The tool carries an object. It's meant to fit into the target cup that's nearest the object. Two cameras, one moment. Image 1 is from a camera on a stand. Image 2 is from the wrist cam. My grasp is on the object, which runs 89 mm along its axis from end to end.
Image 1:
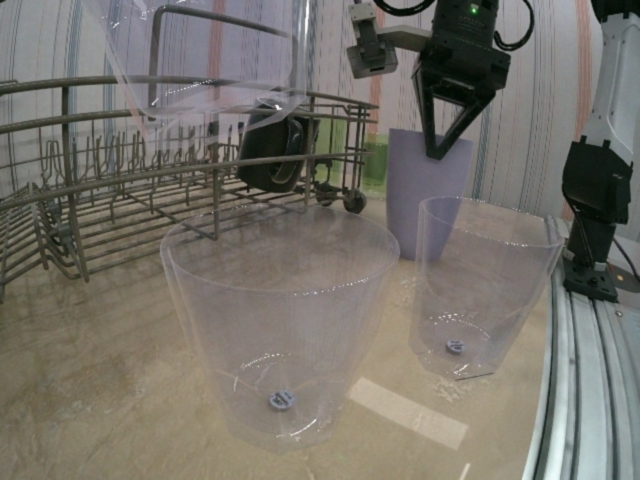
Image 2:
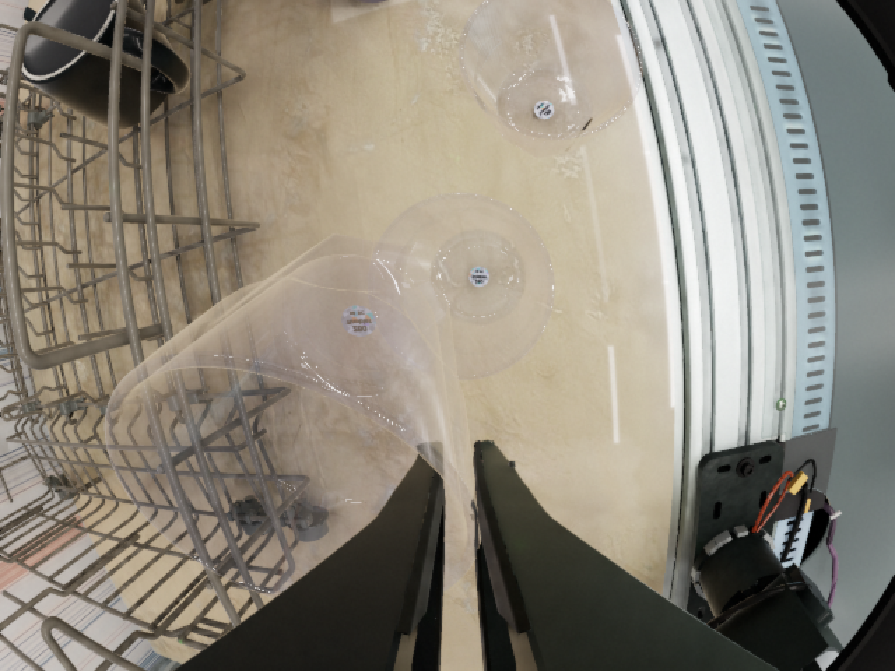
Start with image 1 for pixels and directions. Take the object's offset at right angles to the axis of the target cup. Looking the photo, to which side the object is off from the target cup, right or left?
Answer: Left
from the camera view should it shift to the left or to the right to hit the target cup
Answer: to the right
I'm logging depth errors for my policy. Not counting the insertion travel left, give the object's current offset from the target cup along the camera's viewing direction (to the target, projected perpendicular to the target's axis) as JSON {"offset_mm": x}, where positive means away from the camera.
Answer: {"offset_mm": 21}
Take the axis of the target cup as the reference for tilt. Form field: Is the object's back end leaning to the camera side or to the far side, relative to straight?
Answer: The back end leans 16.3° to the camera side.
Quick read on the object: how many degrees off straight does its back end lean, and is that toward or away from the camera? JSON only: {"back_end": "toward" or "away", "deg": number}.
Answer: {"back_end": "toward", "deg": 16.3}
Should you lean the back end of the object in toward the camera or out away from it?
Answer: away
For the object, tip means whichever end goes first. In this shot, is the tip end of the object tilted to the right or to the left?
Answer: It's tilted to the right.
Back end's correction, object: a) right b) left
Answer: a
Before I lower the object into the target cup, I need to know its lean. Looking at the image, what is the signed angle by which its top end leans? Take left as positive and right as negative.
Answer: 13.1°
